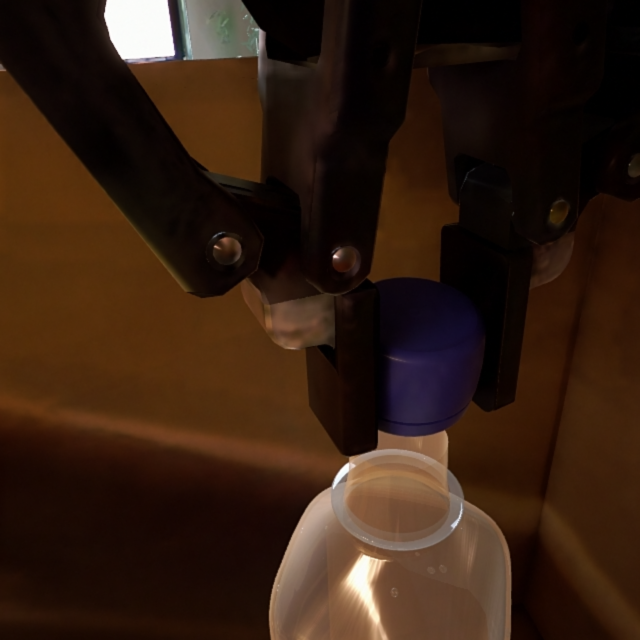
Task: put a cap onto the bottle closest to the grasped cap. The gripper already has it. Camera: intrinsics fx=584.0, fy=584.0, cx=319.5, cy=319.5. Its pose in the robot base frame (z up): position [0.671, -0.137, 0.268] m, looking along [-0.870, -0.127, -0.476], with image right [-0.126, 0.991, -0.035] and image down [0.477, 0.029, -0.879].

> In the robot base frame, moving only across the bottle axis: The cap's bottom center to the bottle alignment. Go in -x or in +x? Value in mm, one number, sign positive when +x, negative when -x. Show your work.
Move right ≈ -0.7 mm, along [0.02, 1.00, 0.00]
Move away from the camera ≈ 0.3 mm, along [-1.00, 0.02, 0.00]
x: -0.7 × 0.02 + 0.3 × -1.0 = -0.3 mm
Answer: -0.3

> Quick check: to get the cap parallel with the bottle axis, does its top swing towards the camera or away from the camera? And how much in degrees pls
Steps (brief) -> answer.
Bottom at (403, 389)
20 mm back along its center line: (413, 318)
If it were straight, that would be at (406, 310)
The difference has a component of 6.9 px towards the camera
At about 2.27 px/mm, that's 6.9 / 2.27 = 3.0 mm
Its top leans asin(3.0 / 20) = 9° that way, so its bottom points away from the camera
Answer: 9 degrees away

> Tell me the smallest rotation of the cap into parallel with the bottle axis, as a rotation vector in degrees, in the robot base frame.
[4, -9, 0]

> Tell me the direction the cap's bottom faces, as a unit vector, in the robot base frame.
[-0.15, -0.06, -0.99]

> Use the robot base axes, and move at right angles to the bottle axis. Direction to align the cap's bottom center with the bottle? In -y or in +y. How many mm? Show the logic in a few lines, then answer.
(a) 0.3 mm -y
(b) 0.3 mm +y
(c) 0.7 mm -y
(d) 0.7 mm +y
Move right ≈ -0.7 mm, along [0.02, 1.00, 0.00]
Move away from the camera ≈ 0.3 mm, along [-1.00, 0.02, 0.00]
y: -0.7 × 1.0 + 0.3 × 0.02 = -0.7 mm
Answer: c

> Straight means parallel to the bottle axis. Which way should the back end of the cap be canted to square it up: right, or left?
It should be canted left.

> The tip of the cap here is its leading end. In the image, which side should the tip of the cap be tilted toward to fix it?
Right

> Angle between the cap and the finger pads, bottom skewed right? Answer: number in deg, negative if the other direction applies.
0

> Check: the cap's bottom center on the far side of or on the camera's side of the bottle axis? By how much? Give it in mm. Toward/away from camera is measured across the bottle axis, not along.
0.3 mm to the camera's side
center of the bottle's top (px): (398, 436)
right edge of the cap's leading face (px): (469, 396)
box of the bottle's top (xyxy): [350, 407, 448, 471]
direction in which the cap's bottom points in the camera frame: [-0.01, 0.79, 0.61]
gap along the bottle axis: 13.9 mm
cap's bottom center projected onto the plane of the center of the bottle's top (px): (401, 437)
